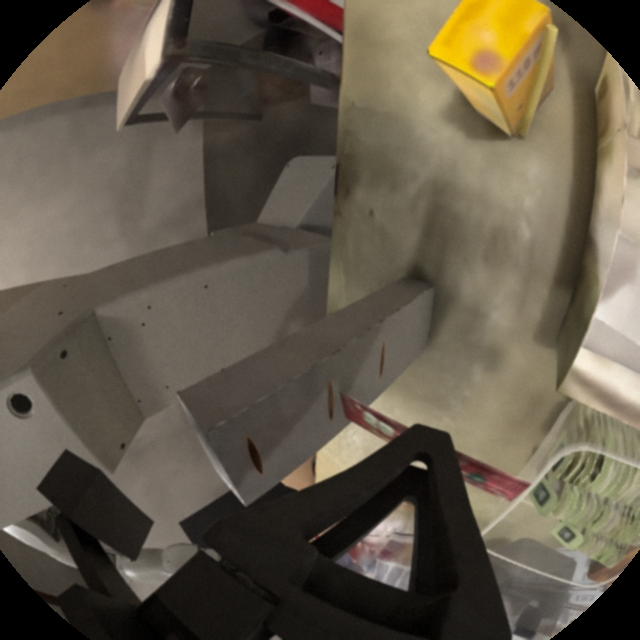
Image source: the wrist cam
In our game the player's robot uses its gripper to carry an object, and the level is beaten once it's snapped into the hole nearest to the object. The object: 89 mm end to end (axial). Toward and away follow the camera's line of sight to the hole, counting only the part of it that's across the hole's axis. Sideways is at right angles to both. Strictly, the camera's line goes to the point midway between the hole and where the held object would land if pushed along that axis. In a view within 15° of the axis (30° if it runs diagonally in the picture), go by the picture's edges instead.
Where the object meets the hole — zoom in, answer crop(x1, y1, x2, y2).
crop(300, 350, 550, 600)
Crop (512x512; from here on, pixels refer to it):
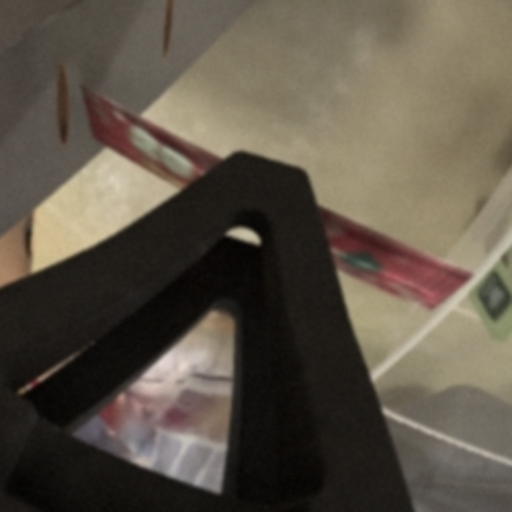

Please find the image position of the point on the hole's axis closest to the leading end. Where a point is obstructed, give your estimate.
(82, 118)

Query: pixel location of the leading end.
(86, 113)

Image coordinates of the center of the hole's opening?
(63, 107)

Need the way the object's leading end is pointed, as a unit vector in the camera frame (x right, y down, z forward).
[-0.74, -0.29, 0.61]

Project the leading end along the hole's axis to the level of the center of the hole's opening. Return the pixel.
(66, 101)

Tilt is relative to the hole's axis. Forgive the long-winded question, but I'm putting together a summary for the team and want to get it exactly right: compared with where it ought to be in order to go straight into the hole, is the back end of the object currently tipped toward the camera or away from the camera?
Away

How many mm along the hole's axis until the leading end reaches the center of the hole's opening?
5.9 mm

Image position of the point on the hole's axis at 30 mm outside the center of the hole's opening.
(171, 169)

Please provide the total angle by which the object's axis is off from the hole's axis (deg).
1.9
